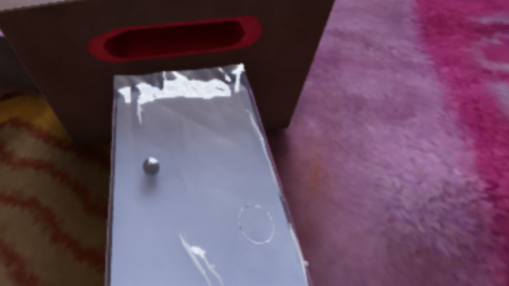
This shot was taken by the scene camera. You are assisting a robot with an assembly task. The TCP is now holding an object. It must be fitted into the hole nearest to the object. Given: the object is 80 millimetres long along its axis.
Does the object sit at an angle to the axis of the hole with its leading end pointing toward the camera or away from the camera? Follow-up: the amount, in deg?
Toward, 7°
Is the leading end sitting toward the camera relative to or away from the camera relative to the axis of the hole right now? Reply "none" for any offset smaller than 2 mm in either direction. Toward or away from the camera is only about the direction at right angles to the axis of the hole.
Away
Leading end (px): (177, 70)
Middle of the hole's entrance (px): (172, 39)
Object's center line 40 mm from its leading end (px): (196, 227)
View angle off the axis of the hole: 41°
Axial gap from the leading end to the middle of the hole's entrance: 6 mm
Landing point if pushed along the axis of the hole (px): (175, 56)
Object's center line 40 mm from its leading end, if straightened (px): (200, 221)
